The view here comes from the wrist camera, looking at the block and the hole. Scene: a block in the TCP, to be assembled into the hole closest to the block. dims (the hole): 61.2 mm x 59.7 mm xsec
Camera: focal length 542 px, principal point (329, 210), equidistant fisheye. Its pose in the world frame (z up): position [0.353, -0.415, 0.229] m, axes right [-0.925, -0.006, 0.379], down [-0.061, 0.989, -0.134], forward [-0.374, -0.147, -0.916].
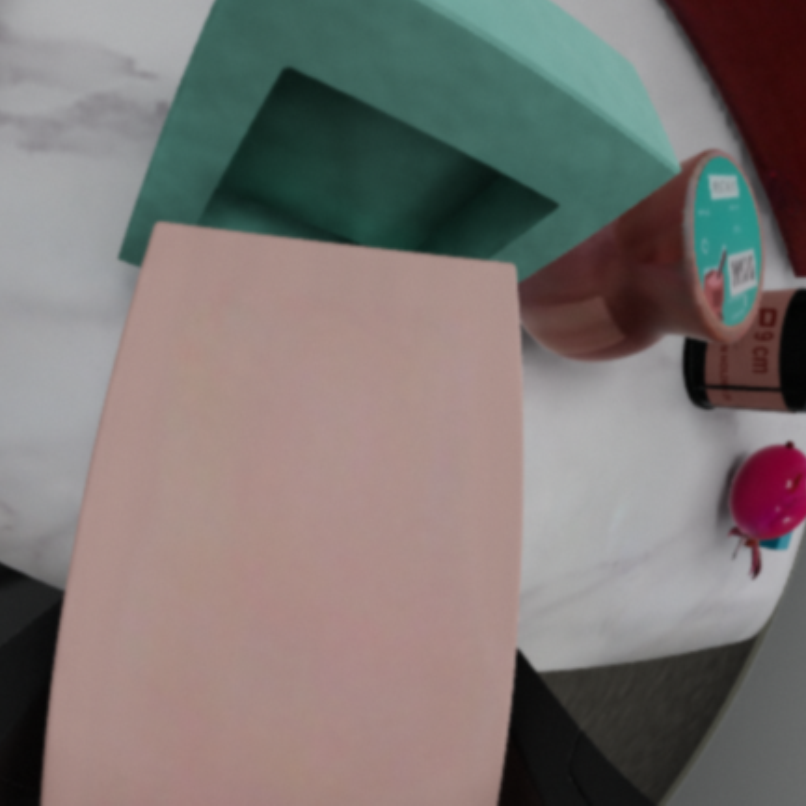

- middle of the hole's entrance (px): (359, 227)
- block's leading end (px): (328, 315)
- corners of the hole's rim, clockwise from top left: (285, 65), (564, 204), (400, 319), (184, 244)
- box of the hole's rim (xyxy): [184, 65, 564, 319]
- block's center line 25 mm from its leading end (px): (314, 435)
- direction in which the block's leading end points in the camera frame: [0.10, -0.81, 0.57]
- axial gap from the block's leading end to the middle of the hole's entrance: 17.3 mm
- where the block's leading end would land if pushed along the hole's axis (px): (335, 245)
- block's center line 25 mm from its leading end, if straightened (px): (315, 433)
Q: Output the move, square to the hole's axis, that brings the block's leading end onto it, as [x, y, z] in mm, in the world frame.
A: [-1.9, -3.4, 8.1]
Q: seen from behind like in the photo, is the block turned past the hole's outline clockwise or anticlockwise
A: anticlockwise
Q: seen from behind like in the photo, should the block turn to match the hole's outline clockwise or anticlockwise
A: clockwise
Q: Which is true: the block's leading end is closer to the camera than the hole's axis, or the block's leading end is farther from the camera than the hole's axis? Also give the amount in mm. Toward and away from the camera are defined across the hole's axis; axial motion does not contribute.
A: 7.7 mm farther
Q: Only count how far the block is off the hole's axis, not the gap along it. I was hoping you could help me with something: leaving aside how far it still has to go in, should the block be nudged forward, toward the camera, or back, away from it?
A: forward
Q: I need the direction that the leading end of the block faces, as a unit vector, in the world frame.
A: [-0.26, -0.89, -0.38]
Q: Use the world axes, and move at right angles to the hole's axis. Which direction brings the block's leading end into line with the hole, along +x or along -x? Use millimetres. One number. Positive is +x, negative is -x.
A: -1.9
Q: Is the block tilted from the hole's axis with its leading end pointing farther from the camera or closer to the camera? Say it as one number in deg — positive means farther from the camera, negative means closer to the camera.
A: -3
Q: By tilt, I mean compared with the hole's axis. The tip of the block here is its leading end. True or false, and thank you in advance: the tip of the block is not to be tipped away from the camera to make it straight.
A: False
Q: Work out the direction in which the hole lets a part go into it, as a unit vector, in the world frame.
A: [-0.27, -0.86, -0.43]
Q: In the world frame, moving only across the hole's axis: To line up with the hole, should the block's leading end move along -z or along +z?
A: +z
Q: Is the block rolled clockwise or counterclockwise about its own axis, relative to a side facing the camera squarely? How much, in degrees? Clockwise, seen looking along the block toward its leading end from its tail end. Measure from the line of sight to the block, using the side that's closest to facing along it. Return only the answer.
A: 0°
